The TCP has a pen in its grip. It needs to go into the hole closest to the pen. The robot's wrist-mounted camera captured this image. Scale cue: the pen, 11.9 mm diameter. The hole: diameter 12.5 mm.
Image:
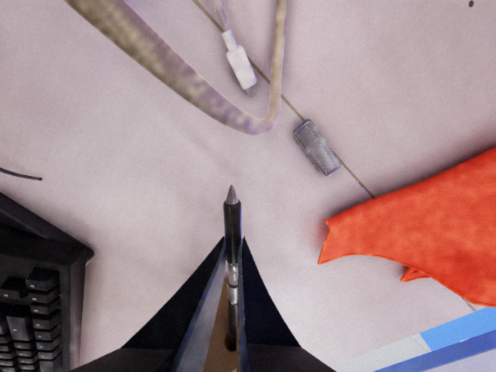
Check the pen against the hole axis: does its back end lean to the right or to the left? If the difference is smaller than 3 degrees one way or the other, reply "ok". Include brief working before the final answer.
Leading end at [236, 327]
50 mm back along its center line: [234, 287]
If it were straight, that would be at [235, 287]
The difference has a component of 0.7 px to the left
At about 1.42 px/mm, that's 0.7 / 1.42 = 0.5 mm
Its back end leans asin(0.5 / 50) = 1° that way, so its leading end points to the right
Final answer: ok
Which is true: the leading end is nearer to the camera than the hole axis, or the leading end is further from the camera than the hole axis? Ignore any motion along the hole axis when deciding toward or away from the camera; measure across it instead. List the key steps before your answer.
Leading end at [236, 327], hole at [232, 340]
Gap along the axis ≈ 0.6 mm
Pushed straight in, it lands at [236, 328]
Its miss has a component of 12.1 px further from the camera
Scale that way ≈ 1.48 px/mm
Offset = 12.1 / 1.48 = 8.2 mm
Final answer: Further
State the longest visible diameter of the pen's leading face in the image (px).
17
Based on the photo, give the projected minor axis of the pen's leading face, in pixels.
14
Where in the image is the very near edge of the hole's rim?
[233, 351]
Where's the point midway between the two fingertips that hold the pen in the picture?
[233, 244]
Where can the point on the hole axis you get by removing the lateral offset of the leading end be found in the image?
[232, 340]
